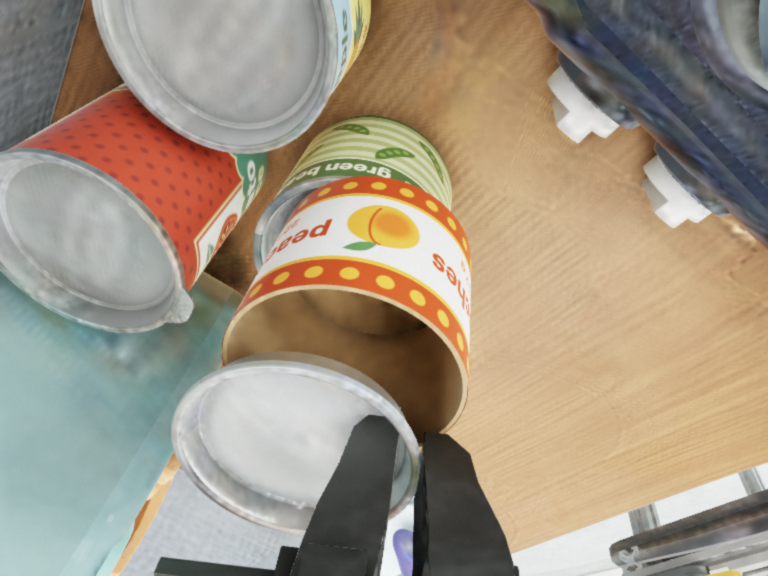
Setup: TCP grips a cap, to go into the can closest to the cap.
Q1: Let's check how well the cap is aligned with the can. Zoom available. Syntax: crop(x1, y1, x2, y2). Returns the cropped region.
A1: crop(110, 146, 540, 576)
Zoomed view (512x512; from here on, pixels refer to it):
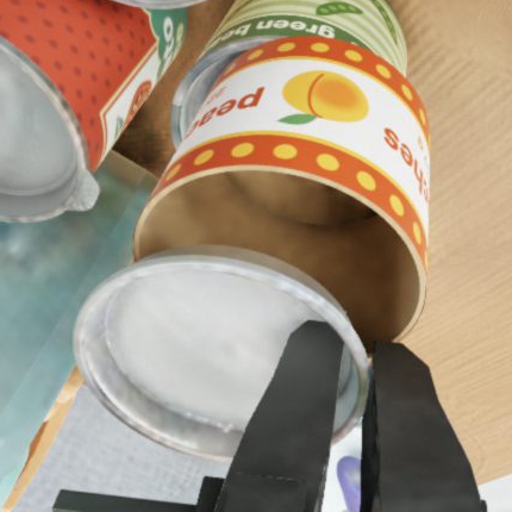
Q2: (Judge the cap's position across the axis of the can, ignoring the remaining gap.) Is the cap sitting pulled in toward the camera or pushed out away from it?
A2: Pushed out away from the camera, 19.5 mm.
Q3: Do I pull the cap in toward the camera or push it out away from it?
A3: Pull it in toward the camera, 19.5 mm.
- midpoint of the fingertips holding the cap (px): (353, 367)
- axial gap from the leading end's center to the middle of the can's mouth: 6.4 mm
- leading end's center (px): (229, 344)
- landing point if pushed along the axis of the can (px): (237, 322)
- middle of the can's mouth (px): (277, 280)
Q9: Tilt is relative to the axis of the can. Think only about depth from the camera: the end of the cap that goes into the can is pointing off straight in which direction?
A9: Away from the camera
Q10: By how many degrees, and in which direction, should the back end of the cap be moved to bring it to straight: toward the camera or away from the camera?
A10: 7°, away from the camera
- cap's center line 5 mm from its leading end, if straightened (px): (224, 362)
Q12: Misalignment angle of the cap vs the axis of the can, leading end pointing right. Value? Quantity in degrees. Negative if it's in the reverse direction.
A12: -1
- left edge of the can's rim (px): (138, 240)
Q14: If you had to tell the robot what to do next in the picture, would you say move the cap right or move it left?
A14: I'd say move it right.
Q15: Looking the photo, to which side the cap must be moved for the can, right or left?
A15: Right
